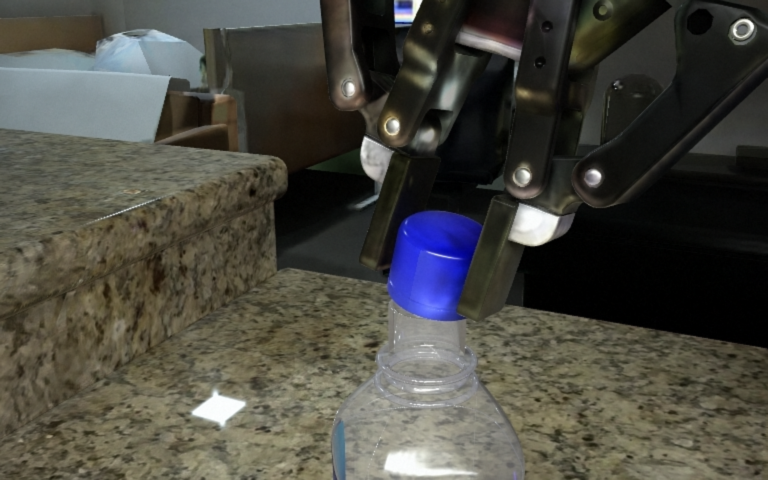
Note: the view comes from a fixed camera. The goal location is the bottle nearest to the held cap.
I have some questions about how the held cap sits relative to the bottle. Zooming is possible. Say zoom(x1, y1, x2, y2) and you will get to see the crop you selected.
zoom(340, 210, 530, 400)
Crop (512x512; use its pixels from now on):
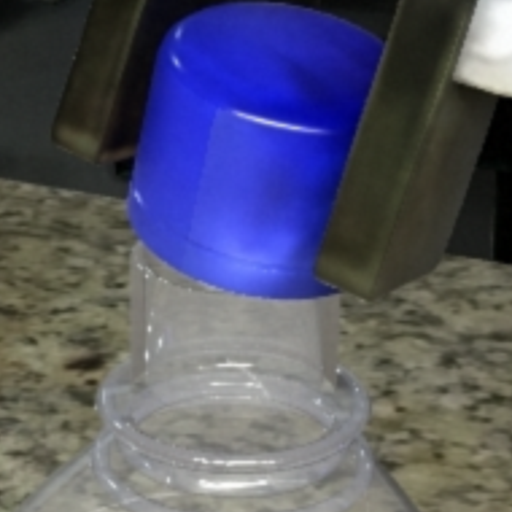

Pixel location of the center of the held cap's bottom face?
(254, 225)

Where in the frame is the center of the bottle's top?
(235, 255)

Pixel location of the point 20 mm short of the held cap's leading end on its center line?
(286, 78)

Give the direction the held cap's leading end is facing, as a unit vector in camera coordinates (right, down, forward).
[-0.15, 0.87, 0.48]

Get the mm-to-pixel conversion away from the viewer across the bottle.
3.3

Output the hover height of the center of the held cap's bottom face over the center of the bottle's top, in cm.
0.46 cm

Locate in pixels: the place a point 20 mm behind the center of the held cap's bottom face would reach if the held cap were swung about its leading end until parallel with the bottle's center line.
(258, 64)

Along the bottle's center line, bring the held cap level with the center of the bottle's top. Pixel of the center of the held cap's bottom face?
(254, 261)

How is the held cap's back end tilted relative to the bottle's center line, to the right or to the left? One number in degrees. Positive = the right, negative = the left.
9

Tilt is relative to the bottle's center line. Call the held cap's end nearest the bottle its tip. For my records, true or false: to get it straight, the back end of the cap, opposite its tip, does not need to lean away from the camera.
False

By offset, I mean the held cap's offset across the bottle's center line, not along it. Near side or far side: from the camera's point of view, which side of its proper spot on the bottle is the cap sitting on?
Near side

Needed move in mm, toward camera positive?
-1.5 mm
